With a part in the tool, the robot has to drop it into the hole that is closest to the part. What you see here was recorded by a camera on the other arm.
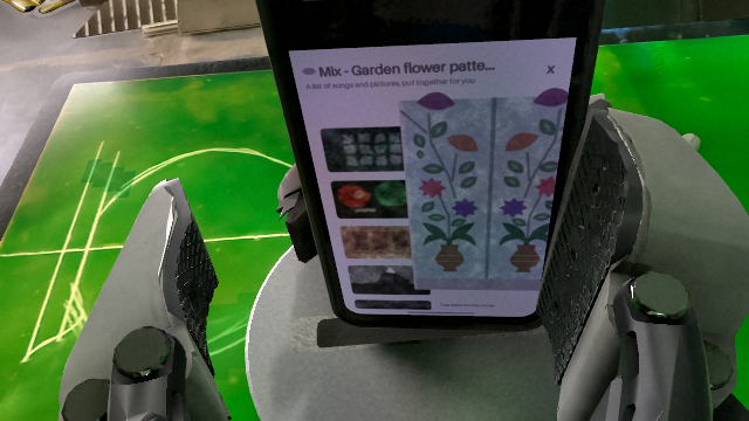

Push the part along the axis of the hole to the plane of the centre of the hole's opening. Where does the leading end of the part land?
[439, 322]
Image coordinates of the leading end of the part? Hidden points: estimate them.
[439, 320]
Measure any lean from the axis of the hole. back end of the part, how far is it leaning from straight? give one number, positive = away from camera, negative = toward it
+5°
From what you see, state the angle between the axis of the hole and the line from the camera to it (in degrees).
30
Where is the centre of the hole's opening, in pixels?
[422, 325]
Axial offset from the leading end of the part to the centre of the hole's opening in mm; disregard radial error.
2 mm
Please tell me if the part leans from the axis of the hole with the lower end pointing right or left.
right
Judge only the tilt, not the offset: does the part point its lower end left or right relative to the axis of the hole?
right
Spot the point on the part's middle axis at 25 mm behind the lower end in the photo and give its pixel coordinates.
[437, 277]
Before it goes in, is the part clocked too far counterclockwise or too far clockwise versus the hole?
clockwise
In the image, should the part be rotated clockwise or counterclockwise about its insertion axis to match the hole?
counterclockwise
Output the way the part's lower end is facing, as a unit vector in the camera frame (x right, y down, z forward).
[0.10, 0.72, 0.68]
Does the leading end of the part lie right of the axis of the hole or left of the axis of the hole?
right
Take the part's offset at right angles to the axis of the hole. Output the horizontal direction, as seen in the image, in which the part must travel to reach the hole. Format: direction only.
left
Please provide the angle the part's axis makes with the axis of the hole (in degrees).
6
